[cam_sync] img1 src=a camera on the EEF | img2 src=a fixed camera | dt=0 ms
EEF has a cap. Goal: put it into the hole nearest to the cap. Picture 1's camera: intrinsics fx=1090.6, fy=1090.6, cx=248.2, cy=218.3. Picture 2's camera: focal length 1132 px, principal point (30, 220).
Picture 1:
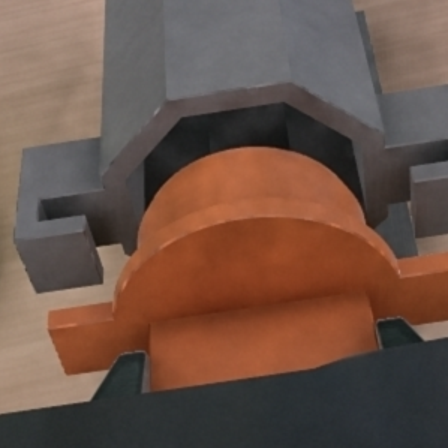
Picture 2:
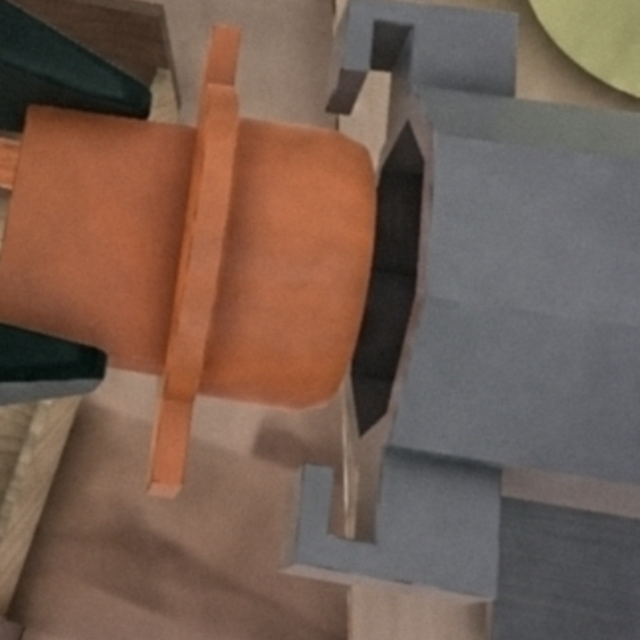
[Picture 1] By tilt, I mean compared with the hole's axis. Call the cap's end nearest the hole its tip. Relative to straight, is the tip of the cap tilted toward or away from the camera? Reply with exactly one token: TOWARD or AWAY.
AWAY
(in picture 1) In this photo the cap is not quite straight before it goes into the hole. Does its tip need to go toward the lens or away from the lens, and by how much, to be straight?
Toward the lens, 2.4°
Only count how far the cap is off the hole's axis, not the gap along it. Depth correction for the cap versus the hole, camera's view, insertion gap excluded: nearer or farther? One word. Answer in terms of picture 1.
nearer
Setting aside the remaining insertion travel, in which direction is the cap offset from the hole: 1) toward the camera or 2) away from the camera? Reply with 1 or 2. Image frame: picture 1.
2
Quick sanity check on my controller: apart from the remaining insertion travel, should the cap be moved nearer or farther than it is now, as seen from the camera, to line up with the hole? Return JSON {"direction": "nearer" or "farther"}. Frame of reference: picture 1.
{"direction": "nearer"}
